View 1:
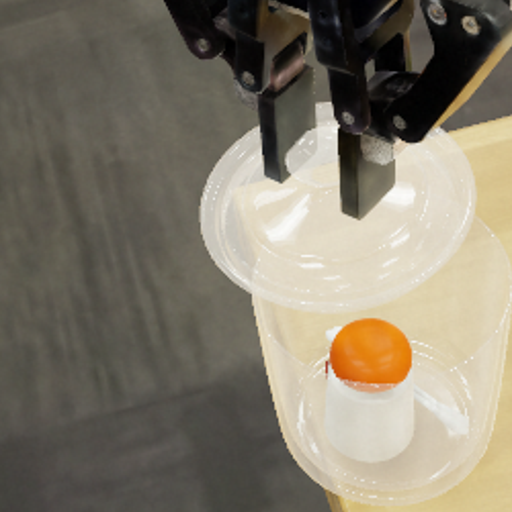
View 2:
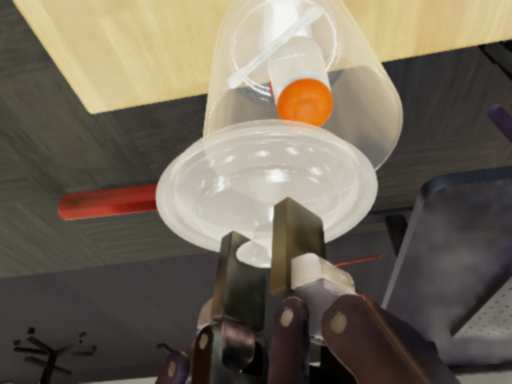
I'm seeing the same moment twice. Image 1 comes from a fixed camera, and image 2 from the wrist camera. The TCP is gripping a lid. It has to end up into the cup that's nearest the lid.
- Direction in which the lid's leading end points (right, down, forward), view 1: [0.24, 0.63, 0.74]
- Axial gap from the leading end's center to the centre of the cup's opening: 16 mm
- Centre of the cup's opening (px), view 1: (379, 280)
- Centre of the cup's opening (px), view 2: (301, 144)
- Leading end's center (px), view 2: (265, 188)
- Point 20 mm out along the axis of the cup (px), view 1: (378, 243)

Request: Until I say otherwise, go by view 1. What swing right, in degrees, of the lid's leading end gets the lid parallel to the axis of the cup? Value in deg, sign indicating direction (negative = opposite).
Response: -4

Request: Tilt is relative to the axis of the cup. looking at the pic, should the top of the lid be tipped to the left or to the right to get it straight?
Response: right
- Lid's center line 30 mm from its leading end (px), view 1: (327, 160)
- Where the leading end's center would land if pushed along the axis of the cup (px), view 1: (339, 246)

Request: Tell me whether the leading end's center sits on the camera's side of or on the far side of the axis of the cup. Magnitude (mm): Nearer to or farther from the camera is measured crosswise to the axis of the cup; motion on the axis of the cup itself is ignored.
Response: Far side, 16 mm

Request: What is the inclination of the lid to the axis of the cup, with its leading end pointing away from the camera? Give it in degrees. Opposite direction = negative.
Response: 1
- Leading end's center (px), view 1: (337, 218)

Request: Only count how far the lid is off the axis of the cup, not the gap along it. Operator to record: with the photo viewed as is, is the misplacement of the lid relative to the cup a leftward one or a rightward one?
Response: Leftward

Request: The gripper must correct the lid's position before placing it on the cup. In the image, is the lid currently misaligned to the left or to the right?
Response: To the left
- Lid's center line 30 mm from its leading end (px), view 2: (270, 248)
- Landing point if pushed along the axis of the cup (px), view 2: (263, 163)
